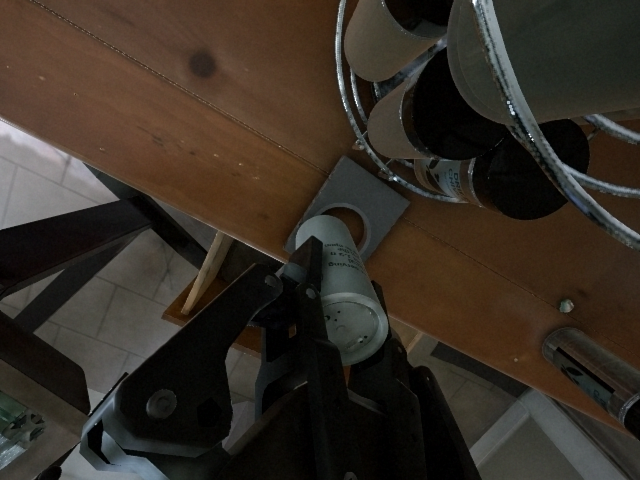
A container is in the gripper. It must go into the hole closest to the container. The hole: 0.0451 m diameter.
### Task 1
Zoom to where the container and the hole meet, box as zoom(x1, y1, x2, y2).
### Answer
zoom(250, 190, 440, 380)
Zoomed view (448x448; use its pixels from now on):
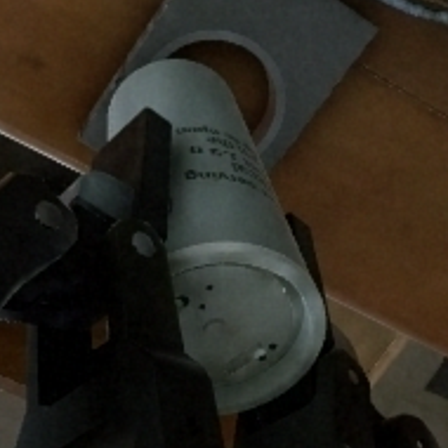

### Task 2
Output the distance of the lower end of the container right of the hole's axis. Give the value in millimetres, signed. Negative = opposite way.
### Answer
-13.5

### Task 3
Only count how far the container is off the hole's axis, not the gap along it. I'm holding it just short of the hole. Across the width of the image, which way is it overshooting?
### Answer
To the left.

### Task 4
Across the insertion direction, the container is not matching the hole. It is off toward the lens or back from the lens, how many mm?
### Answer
Toward the lens, 4.1 mm.

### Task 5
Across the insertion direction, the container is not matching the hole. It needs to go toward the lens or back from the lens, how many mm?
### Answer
Back from the lens, 4.1 mm.

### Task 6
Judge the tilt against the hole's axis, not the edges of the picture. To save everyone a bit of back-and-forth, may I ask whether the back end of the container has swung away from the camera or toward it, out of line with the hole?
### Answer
Away
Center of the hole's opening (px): (211, 104)
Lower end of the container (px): (172, 117)
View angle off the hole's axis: 18°
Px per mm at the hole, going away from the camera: 2.8

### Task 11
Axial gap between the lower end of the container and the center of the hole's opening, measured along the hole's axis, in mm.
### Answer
Hard to tell at this size: probably 0 to 21 mm. A closer look would settle it.
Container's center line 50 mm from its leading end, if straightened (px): (183, 178)
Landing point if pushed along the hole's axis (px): (170, 104)
